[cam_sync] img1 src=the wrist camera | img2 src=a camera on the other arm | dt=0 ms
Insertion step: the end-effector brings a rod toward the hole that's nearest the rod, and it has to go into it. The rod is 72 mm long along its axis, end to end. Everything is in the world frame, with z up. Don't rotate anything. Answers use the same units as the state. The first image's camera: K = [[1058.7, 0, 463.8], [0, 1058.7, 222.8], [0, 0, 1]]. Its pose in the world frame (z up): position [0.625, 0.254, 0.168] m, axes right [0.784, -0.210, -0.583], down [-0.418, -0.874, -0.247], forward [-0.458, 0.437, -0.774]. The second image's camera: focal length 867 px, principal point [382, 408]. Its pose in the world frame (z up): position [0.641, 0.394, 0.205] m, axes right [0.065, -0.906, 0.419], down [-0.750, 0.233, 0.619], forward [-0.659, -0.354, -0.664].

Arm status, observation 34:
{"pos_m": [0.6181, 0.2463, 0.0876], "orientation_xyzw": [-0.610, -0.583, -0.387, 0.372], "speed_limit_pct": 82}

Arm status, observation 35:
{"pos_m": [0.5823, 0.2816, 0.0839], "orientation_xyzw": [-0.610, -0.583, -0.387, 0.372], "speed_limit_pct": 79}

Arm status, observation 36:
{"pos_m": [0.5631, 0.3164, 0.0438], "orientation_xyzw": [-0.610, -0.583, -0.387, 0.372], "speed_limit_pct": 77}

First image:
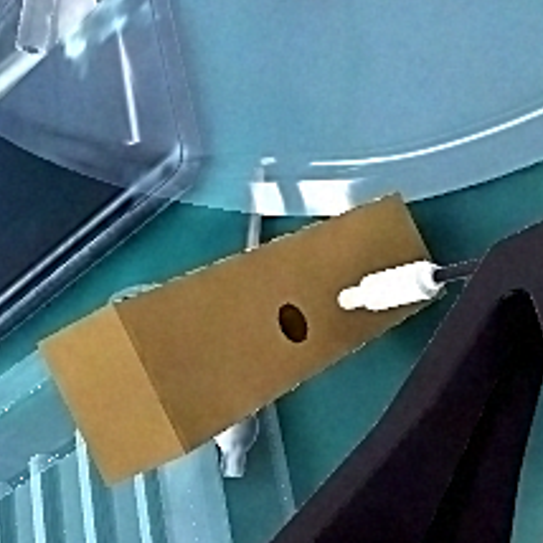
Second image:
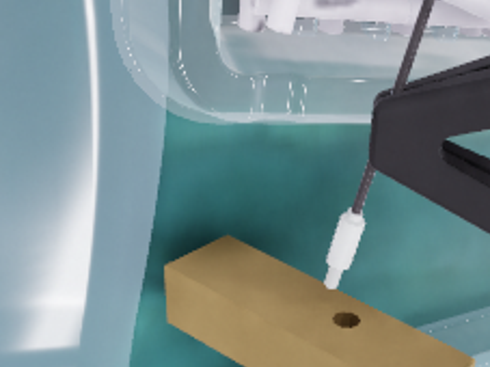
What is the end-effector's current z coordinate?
0.0438 m
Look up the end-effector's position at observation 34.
[0.6181, 0.2463, 0.0876]
